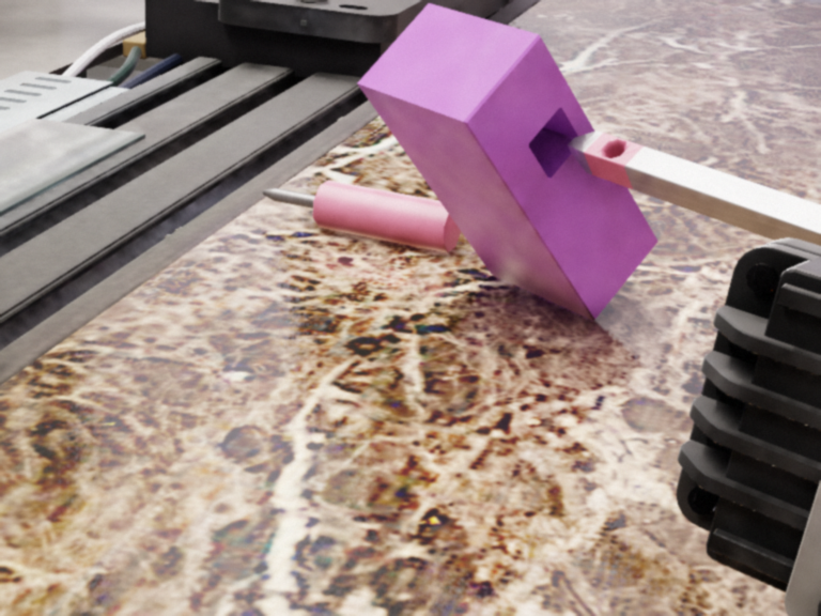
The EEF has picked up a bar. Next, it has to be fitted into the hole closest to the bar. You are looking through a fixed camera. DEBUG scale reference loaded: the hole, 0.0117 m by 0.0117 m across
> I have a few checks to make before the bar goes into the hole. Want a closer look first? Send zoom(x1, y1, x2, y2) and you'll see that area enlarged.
zoom(470, 50, 660, 240)
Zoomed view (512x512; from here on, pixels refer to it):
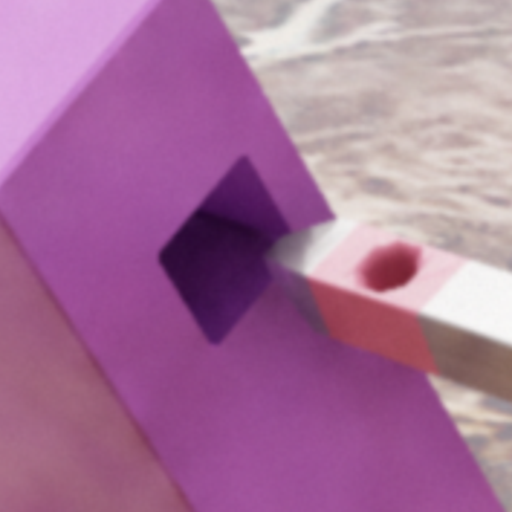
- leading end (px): (276, 256)
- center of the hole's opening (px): (229, 251)
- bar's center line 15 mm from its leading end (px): (410, 302)
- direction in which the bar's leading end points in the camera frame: [-0.64, -0.32, 0.70]
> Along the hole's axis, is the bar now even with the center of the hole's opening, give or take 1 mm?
yes
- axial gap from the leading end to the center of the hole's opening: 0.4 mm
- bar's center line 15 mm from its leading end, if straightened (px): (409, 302)
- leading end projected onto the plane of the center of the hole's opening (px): (273, 255)
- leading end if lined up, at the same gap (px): (232, 252)
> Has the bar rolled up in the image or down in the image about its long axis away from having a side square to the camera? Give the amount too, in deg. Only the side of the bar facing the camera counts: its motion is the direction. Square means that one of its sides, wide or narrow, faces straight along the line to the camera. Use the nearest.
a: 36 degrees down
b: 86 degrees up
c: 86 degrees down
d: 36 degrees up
d
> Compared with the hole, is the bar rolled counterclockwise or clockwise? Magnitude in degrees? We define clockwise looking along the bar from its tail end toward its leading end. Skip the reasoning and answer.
7 degrees clockwise
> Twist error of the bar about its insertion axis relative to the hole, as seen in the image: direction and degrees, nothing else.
clockwise 7°
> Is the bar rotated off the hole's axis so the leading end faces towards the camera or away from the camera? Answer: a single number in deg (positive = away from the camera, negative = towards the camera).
0
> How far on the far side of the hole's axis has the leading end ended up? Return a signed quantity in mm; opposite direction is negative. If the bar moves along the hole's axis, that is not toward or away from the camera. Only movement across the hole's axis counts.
5.1
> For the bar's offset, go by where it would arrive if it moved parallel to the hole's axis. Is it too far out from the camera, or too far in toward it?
Too far out from the camera, 5.1 mm.
